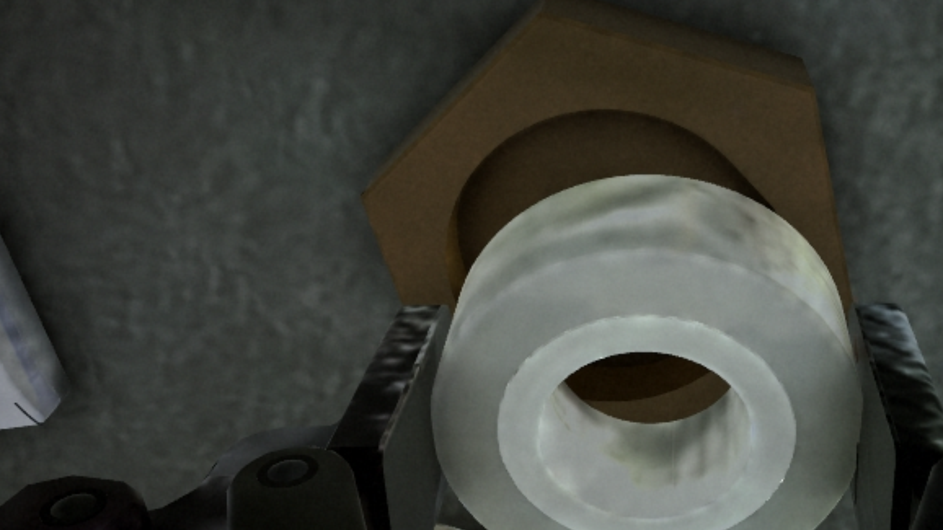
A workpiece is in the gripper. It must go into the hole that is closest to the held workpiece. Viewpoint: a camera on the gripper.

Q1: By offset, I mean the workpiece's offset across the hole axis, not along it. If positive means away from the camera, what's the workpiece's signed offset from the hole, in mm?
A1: -4 mm
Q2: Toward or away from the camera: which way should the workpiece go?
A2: Away from the camera
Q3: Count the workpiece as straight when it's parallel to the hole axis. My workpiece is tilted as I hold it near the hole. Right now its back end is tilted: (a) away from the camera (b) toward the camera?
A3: a
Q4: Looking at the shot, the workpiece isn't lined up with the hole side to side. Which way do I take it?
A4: Left
